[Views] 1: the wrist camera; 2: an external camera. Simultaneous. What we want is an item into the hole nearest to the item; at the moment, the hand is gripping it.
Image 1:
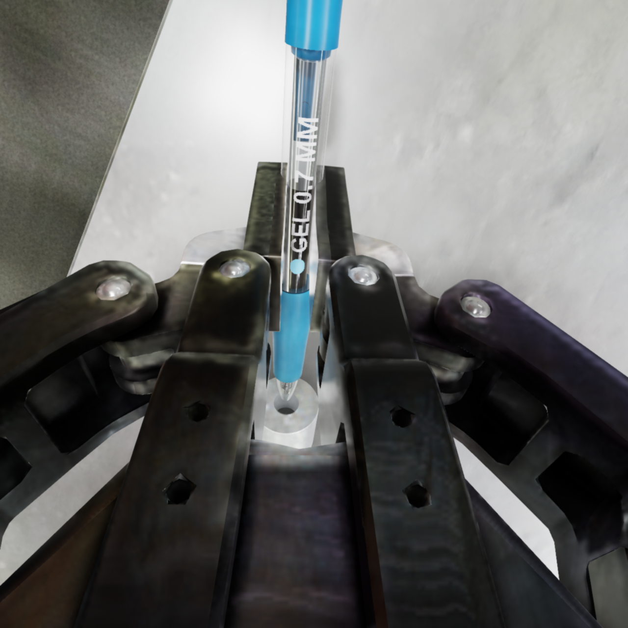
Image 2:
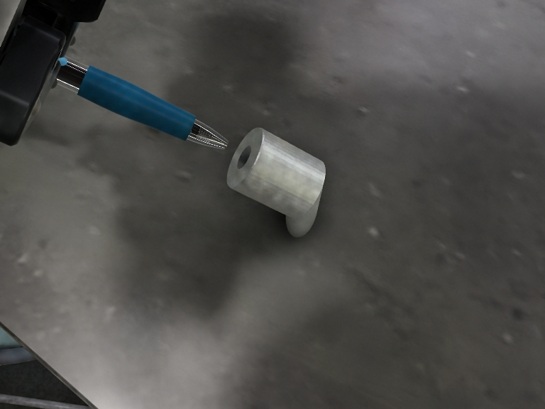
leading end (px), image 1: (285, 396)
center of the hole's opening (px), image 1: (286, 403)
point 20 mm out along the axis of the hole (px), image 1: (288, 375)
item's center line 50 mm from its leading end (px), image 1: (293, 292)
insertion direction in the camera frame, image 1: [-0.08, 0.65, 0.76]
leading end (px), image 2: (226, 145)
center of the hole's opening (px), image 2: (244, 157)
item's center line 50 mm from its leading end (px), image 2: (95, 85)
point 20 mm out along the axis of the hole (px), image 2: (197, 133)
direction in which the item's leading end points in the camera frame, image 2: [0.88, 0.38, 0.30]
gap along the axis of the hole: 9 mm
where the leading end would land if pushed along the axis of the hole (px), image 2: (247, 155)
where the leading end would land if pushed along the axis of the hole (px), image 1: (285, 408)
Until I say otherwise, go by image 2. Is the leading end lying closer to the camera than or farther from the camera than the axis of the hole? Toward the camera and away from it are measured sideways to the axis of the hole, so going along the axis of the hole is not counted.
closer
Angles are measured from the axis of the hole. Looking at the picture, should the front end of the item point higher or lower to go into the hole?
lower
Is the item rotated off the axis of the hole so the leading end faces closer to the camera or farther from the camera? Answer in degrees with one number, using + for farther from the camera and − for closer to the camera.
-6.0
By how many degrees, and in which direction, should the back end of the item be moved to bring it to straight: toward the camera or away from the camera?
6.0°, toward the camera
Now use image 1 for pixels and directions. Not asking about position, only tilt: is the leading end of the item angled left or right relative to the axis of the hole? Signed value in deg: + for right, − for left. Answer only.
-0.5
